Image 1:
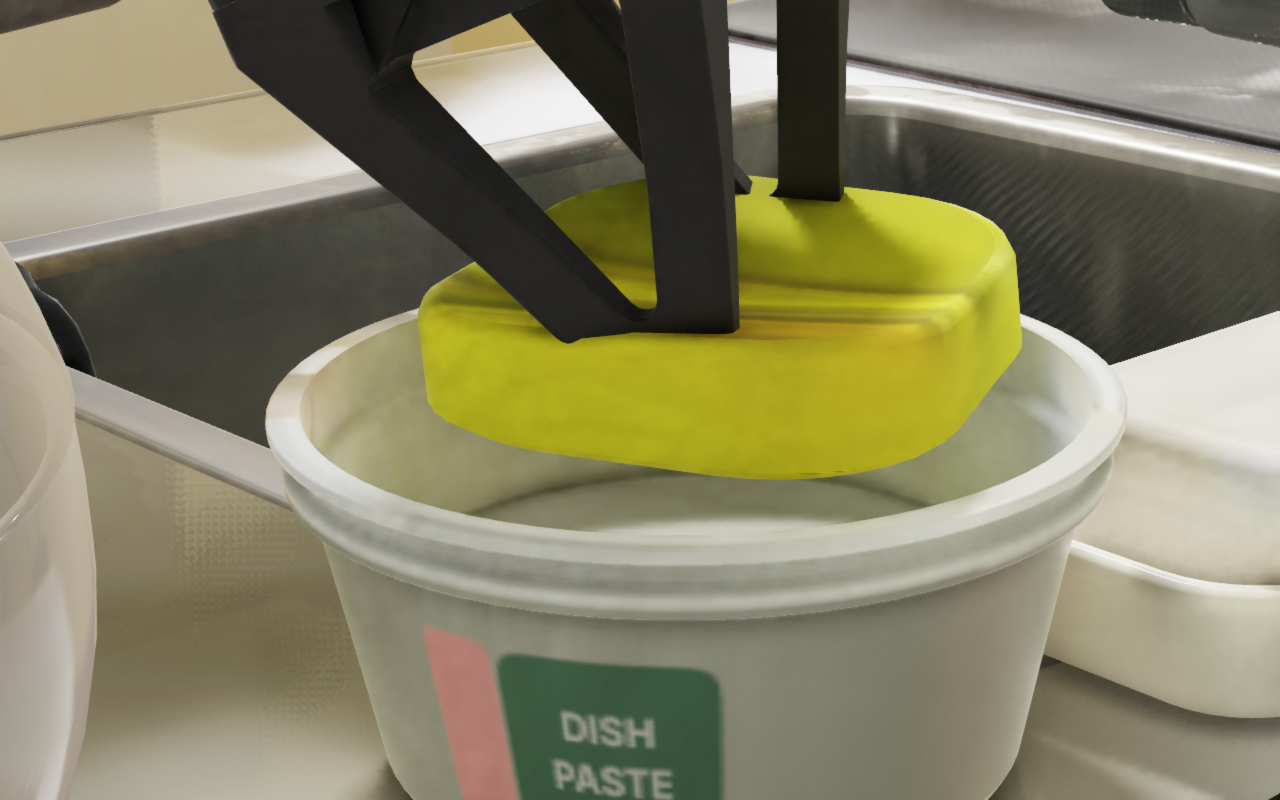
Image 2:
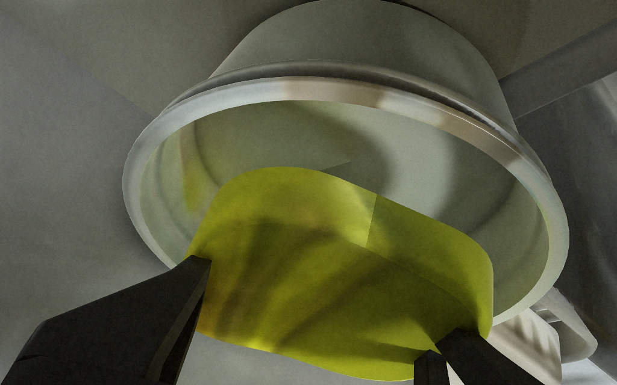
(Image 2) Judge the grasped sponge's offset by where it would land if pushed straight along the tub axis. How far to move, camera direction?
6.1 mm toward the camera.

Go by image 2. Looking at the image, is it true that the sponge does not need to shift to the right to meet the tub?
No

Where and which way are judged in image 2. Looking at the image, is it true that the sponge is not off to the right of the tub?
Yes
